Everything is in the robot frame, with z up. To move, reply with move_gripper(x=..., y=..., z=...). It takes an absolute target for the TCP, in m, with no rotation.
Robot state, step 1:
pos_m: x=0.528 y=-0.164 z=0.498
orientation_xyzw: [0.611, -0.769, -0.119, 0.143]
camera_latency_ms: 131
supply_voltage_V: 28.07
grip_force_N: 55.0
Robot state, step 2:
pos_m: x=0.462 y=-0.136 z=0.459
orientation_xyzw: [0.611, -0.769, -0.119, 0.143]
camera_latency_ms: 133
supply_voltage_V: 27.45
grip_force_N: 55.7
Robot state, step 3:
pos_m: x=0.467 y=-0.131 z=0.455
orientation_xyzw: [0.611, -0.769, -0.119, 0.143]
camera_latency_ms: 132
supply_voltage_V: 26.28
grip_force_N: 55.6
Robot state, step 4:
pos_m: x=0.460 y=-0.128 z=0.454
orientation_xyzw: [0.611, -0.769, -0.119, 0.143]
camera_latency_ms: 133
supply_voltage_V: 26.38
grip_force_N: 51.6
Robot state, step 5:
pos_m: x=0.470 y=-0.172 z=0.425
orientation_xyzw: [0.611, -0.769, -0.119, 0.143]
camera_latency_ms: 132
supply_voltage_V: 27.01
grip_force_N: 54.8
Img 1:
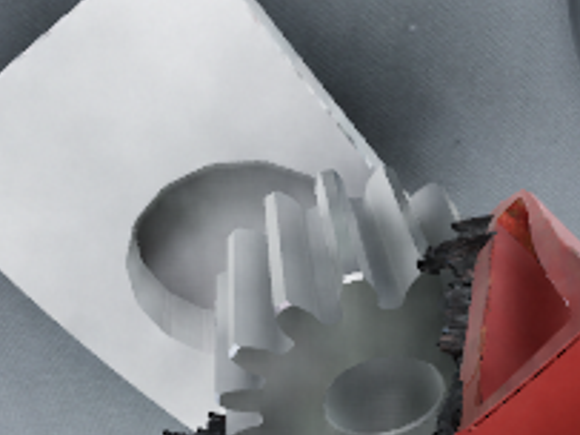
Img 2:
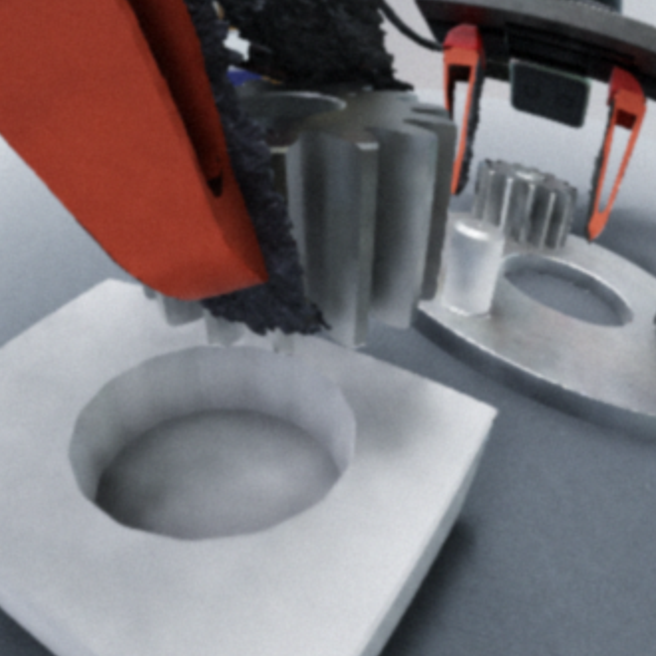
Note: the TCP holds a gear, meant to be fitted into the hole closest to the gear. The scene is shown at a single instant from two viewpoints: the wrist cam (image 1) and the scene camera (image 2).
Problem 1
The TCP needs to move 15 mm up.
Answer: move_gripper(x=0.470, y=-0.172, z=0.440)
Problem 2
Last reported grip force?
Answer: 54.8 N
